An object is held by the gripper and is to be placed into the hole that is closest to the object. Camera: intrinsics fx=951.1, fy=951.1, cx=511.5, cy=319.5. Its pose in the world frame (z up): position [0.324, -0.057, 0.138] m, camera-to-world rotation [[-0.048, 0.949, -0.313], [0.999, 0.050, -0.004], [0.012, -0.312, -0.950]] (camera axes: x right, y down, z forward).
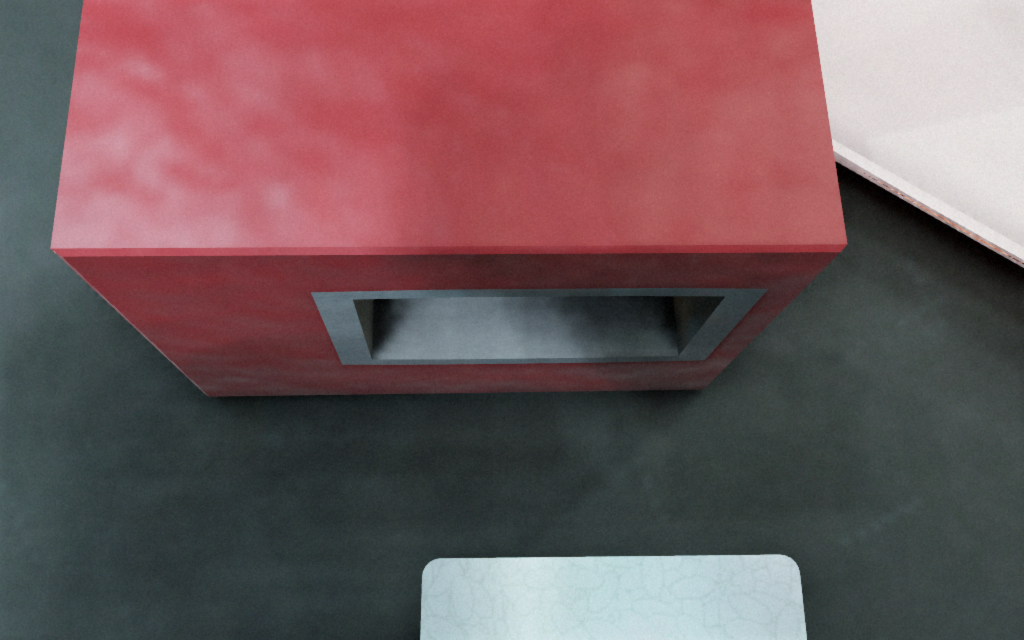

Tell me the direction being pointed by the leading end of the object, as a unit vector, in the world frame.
[-1.00, -0.05, -0.04]
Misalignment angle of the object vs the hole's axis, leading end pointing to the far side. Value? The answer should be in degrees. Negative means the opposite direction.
2
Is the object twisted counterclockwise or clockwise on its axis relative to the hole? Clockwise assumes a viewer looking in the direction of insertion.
counterclockwise
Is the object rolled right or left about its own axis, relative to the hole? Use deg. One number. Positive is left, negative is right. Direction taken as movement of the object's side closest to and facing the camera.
6
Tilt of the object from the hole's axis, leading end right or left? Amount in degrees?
right, 1°
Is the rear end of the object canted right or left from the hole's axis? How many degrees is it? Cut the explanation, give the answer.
left, 1°
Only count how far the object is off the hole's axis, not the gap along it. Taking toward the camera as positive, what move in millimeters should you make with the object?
3.2 mm
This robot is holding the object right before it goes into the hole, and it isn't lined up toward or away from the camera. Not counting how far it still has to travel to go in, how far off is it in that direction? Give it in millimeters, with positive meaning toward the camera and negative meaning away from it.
-3.2 mm
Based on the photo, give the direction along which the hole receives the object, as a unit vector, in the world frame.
[-1.00, -0.08, 0.00]
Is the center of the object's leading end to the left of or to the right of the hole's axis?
right
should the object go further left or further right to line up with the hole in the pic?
further left
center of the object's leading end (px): (604, 566)
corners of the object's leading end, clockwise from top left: (422, 558), (798, 553), (758, 574), (447, 577)
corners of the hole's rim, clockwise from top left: (352, 298), (726, 295), (677, 356), (372, 360)
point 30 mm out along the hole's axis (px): (542, 595)
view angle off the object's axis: 84°
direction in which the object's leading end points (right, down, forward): [0.00, -0.94, 0.35]
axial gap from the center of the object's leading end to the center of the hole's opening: 27.0 mm
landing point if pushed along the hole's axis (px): (591, 336)
